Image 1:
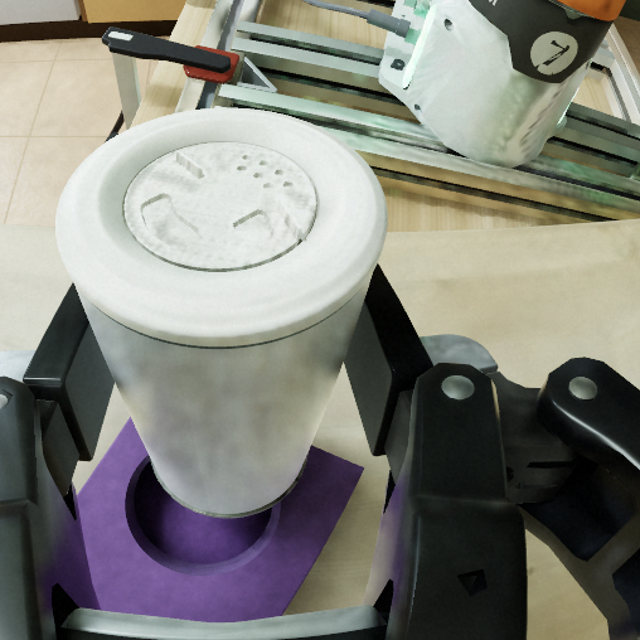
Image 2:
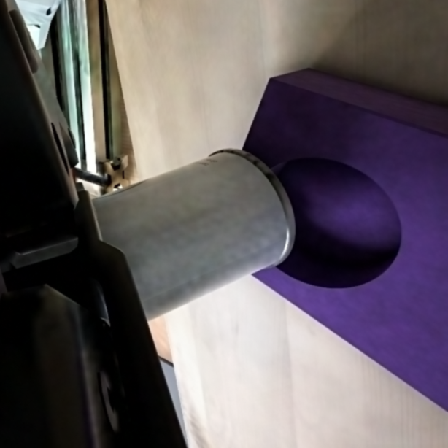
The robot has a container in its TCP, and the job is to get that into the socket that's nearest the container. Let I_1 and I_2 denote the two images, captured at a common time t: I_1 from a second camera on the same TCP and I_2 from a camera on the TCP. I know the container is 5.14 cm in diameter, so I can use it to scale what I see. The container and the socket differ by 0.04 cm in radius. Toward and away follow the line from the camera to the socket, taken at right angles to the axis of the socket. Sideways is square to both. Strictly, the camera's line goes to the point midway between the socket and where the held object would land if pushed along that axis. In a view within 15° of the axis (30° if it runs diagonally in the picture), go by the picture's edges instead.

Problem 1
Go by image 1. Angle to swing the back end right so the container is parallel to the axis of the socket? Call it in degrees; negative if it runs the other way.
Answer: 3
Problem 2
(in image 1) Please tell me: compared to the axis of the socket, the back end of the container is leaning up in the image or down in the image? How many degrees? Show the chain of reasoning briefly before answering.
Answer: Leading end at [228, 445]
50 mm back along its center line: [226, 378]
If it were straight, that would be at [238, 436]
The difference has a component of 60.3 px up in the image
At about 4.08 px/mm, that's 60.3 / 4.08 = 14.8 mm
Its back end leans asin(14.8 / 50) = 17° that way, so its leading end points down in the image
Answer: Up, 17 degrees
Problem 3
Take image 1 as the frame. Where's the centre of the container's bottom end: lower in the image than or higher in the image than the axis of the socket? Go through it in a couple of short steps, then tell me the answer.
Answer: Leading end at [228, 445], socket at [202, 506]
Gap along the axis ≈ 9.4 mm
Pushed straight in, it lands at [227, 446]
Its miss has a component of 59.9 px up in the image
Scale that way ≈ 2.74 px/mm
Offset = 59.9 / 2.74 = 21.9 mm
Answer: Higher
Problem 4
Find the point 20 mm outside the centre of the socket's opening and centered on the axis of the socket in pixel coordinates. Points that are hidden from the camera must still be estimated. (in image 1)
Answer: [202, 511]
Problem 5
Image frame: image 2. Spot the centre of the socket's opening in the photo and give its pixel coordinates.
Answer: [311, 224]
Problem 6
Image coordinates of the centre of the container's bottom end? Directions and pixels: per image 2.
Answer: [241, 208]
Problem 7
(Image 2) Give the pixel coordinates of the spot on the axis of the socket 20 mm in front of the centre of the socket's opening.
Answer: [285, 244]
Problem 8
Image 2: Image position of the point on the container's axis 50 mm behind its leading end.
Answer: [135, 252]
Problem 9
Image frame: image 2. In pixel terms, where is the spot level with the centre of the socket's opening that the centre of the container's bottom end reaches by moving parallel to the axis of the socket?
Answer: [253, 201]
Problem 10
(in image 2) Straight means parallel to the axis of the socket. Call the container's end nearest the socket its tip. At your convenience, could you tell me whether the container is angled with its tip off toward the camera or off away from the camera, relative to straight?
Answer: Toward
